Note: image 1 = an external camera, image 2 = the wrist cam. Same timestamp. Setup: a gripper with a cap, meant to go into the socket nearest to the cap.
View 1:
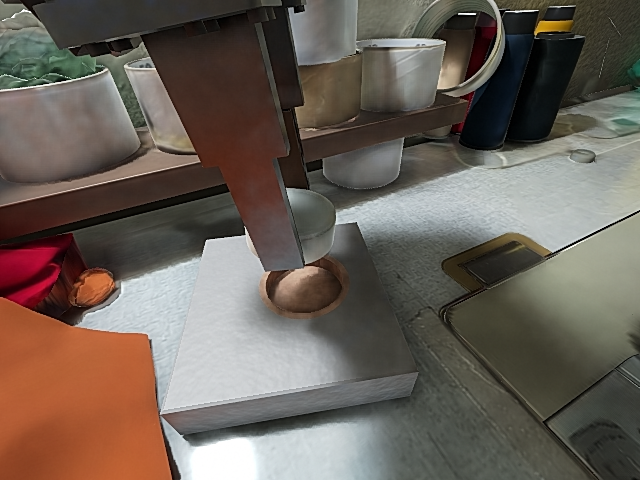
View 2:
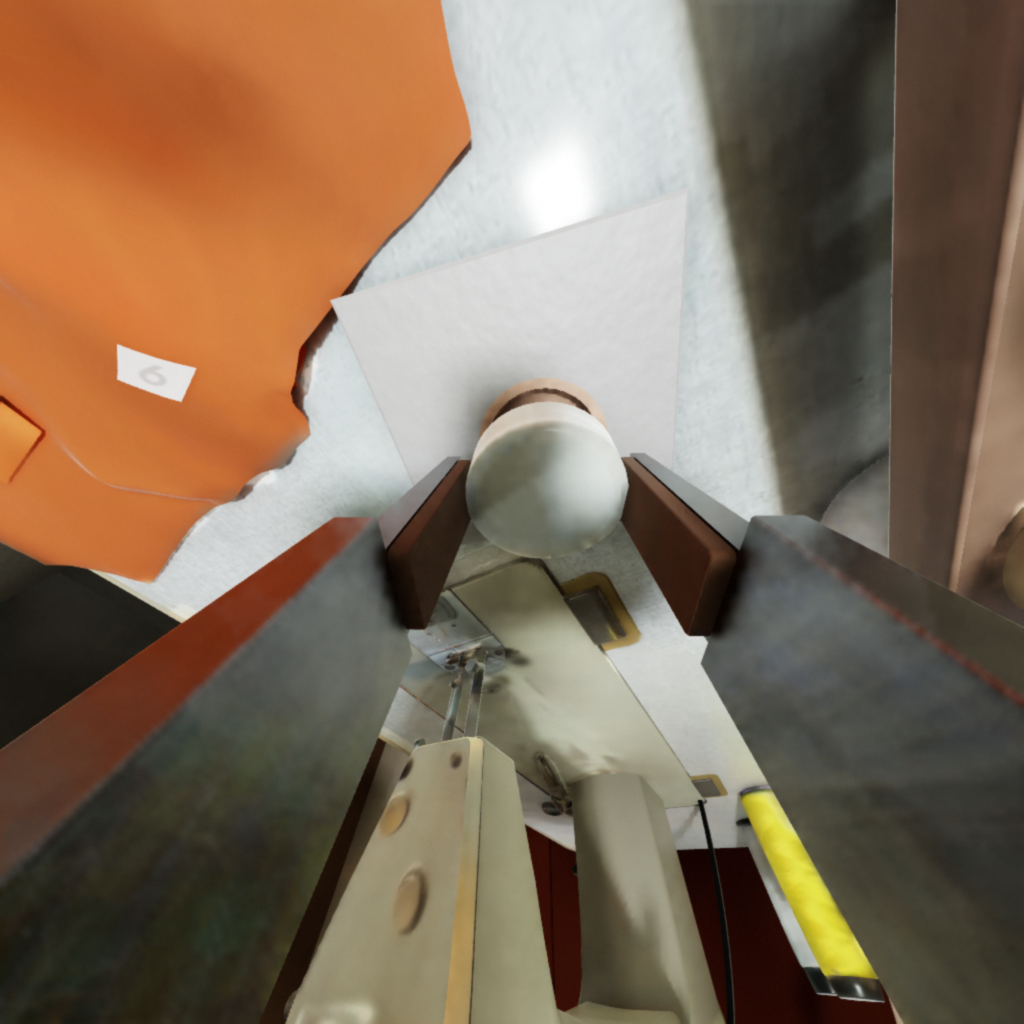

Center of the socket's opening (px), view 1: [304, 281]
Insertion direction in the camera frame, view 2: [0.06, -0.54, 0.84]
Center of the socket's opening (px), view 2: [542, 446]
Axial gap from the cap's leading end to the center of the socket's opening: 31.8 mm
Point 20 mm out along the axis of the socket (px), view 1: [301, 254]
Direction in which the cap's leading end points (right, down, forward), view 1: [-0.06, 0.77, 0.63]
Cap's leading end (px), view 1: [290, 237]
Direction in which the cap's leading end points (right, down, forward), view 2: [0.04, -0.62, 0.78]
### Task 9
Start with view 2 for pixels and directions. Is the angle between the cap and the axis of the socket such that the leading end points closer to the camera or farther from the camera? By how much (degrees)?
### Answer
Closer, 6°
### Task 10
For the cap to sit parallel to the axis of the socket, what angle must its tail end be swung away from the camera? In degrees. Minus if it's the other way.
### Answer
-6
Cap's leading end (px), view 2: [543, 471]
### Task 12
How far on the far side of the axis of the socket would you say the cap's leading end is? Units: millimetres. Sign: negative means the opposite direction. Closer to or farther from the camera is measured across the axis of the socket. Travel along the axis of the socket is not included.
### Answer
-4.2
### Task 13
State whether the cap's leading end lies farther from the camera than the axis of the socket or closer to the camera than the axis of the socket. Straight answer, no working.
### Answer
Closer
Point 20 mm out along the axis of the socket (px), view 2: [544, 467]
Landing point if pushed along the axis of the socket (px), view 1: [296, 282]
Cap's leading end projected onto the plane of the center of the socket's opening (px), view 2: [540, 436]
